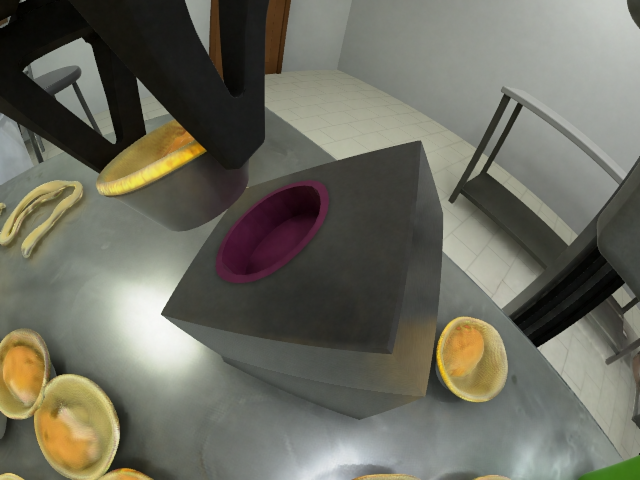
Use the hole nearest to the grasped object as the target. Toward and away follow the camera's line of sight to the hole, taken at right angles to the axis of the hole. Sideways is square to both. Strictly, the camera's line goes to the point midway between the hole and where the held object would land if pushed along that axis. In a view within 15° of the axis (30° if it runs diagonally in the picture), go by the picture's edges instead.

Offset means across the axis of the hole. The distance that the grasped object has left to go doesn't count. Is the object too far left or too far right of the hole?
left
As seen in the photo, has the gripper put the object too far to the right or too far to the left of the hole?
It has put it too far to the left.
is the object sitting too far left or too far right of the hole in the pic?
too far left
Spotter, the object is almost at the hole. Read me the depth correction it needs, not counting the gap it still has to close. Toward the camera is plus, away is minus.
-3.7 mm
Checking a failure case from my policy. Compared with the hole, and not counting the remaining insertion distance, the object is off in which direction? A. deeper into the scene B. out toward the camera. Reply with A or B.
B
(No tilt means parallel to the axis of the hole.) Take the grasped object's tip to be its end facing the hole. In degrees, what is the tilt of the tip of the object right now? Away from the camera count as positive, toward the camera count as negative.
+8°
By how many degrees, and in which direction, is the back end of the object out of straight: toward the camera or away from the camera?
8°, toward the camera
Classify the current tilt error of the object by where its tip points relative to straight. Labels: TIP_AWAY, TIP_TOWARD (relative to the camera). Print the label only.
TIP_AWAY
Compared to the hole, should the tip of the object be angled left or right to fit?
Right.
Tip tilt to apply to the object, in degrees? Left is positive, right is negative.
-10°
